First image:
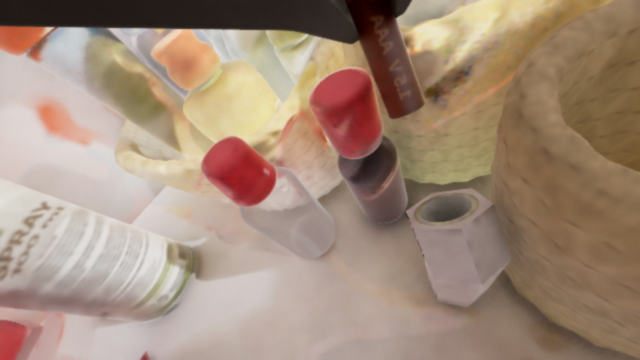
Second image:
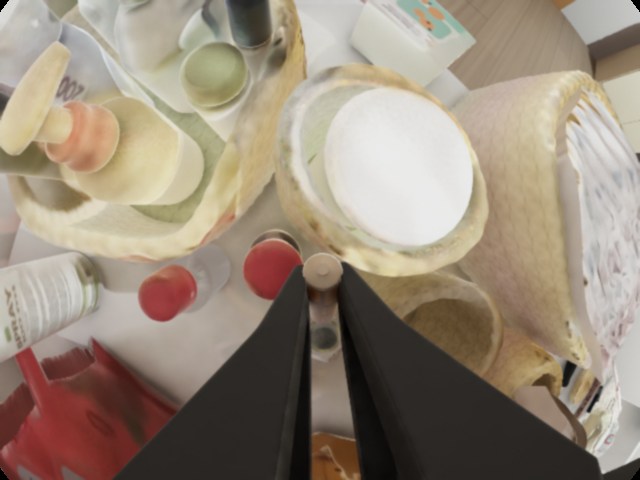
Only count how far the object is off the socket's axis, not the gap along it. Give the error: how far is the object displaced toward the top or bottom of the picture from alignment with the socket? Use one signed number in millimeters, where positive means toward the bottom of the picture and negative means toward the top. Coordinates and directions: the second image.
-3.2 mm
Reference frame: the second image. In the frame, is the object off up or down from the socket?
up
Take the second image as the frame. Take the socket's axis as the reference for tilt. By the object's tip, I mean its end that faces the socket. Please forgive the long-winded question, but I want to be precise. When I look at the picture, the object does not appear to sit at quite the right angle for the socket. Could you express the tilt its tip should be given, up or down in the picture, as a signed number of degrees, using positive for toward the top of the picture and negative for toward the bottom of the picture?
-2°
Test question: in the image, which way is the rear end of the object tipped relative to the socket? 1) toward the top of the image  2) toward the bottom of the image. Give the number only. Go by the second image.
2
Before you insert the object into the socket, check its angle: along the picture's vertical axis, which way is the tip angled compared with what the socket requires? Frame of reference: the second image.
Up
